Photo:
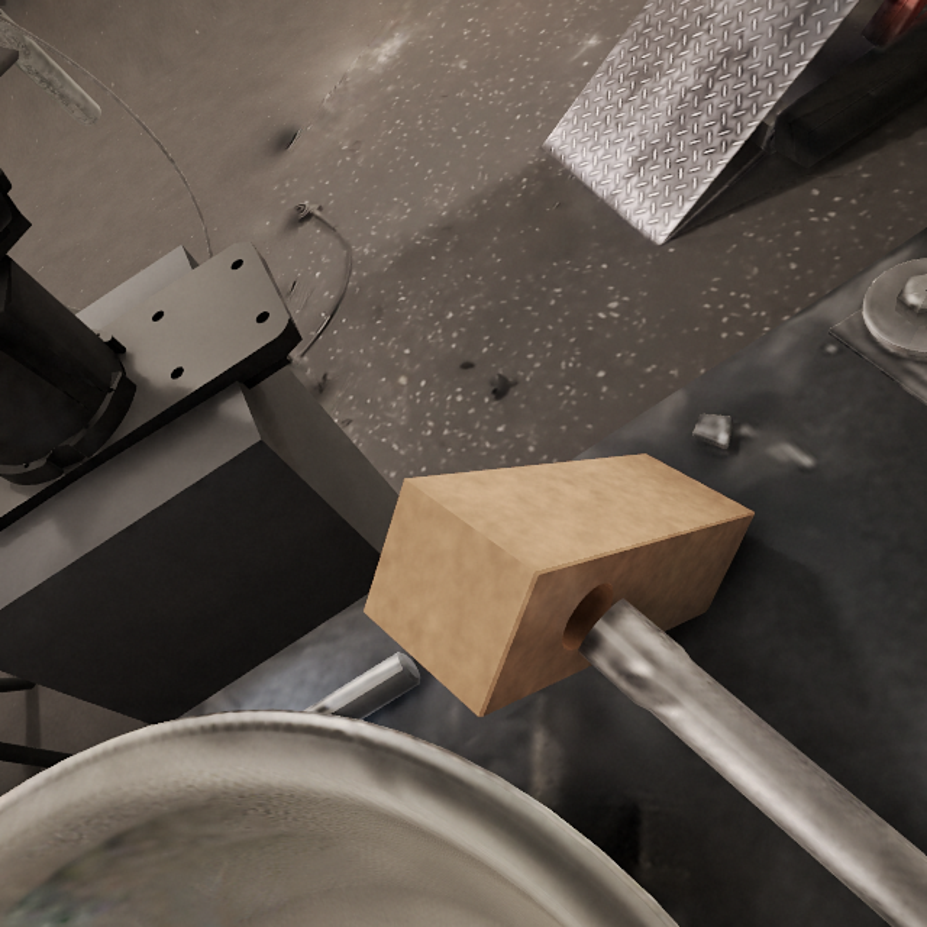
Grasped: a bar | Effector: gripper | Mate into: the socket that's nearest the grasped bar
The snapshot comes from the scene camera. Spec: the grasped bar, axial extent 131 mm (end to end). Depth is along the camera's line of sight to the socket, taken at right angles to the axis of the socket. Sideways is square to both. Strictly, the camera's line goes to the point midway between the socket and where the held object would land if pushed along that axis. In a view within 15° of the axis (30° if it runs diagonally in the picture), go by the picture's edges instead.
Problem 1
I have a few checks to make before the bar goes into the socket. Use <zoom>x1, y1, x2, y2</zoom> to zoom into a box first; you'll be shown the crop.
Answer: <zoom>450, 450, 790, 790</zoom>
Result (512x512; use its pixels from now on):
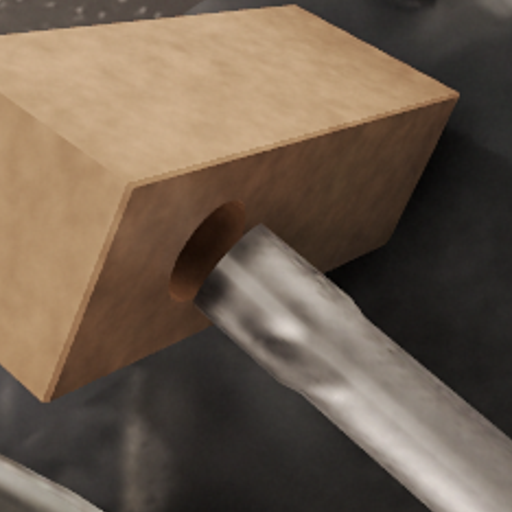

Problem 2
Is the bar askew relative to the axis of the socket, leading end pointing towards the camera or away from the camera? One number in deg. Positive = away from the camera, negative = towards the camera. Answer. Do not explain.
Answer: -12

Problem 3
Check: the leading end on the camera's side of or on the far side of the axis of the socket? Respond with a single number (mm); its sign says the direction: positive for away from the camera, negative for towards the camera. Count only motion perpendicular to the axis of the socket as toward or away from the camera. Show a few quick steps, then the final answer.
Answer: Leading end at (228, 265), socket at (209, 253)
Gap along the axis ≈ 3.0 mm
Pushed straight in, it lands at (209, 251)
Its miss has a component of 1.6 px towards the camera
Scale that way ≈ 3.03 px/mm
Offset = 1.6 / 3.03 = 0.5 mm
So: -0.5

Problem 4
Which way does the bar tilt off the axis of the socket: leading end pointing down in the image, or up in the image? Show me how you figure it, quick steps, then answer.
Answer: Leading end at (228, 265)
30 mm back along its center line: (435, 445)
If it were straight, that would be at (447, 423)
The difference has a component of 25.1 px down in the image
At about 9.15 px/mm, that's 25.1 / 9.15 = 2.7 mm
Its back end leans asin(2.7 / 30) = 5° that way, so its leading end points up in the image
So: up
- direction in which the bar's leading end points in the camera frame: [-0.70, -0.59, 0.41]
